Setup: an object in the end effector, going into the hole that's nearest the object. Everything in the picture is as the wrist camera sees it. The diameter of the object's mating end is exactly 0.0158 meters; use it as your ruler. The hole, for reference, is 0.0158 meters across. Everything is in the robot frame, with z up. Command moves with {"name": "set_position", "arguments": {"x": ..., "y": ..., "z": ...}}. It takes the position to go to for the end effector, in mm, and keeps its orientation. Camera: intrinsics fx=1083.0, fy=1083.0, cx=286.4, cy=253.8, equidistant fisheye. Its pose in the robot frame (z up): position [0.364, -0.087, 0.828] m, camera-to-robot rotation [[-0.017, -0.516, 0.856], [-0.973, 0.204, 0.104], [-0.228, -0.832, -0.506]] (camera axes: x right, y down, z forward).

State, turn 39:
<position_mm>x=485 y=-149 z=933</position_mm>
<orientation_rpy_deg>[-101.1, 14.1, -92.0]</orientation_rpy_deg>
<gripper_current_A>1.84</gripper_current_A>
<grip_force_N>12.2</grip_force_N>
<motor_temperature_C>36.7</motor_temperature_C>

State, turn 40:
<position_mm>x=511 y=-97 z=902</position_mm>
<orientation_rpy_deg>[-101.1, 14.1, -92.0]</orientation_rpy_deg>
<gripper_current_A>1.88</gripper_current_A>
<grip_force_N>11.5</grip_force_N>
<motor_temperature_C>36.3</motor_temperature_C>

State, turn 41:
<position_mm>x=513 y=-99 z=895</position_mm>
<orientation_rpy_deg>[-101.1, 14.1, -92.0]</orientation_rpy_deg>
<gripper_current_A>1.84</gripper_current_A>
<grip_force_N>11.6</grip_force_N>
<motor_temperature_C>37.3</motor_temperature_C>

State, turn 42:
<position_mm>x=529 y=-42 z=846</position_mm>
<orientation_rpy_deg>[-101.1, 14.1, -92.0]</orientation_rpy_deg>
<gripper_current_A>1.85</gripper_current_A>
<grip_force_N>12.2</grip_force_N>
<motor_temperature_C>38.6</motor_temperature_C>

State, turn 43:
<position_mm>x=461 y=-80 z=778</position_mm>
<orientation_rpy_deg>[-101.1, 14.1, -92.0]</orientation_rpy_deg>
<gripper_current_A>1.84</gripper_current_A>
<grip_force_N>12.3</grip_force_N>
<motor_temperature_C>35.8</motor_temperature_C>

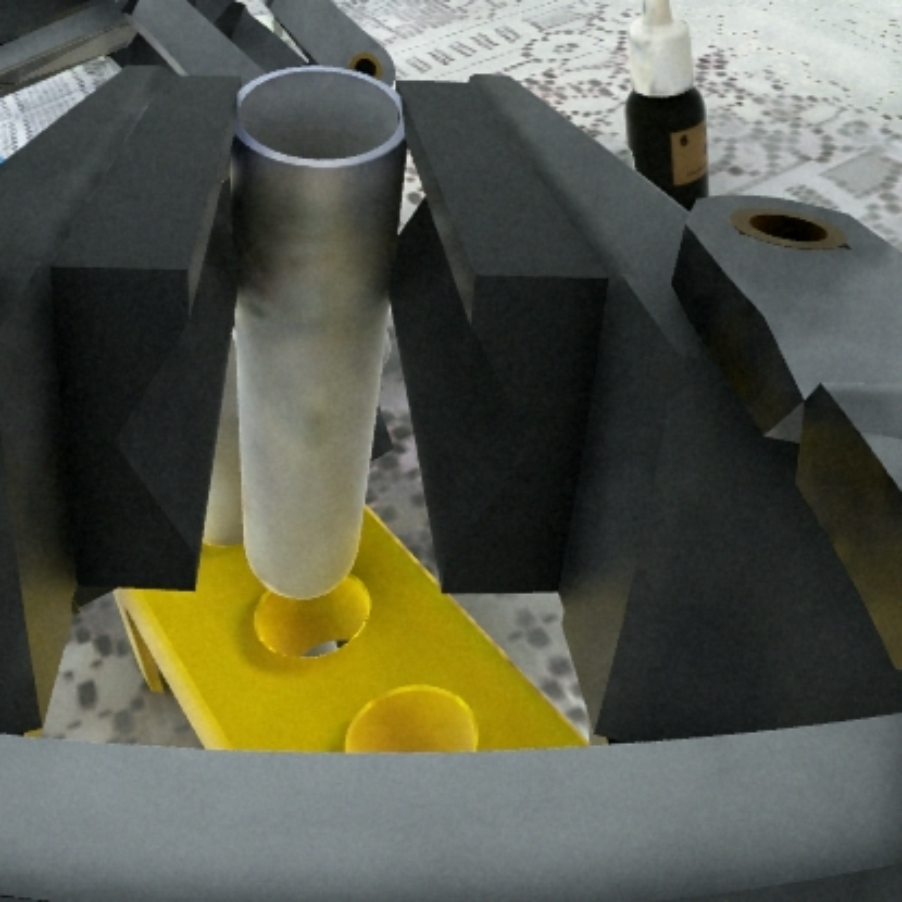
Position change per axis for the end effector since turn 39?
x=-24 y=69 z=-155
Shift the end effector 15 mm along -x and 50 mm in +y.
{"name": "set_position", "arguments": {"x": 446, "y": -30, "z": 778}}
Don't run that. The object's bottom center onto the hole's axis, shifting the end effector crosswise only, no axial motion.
{"name": "set_position", "arguments": {"x": 456, "y": -80, "z": 778}}
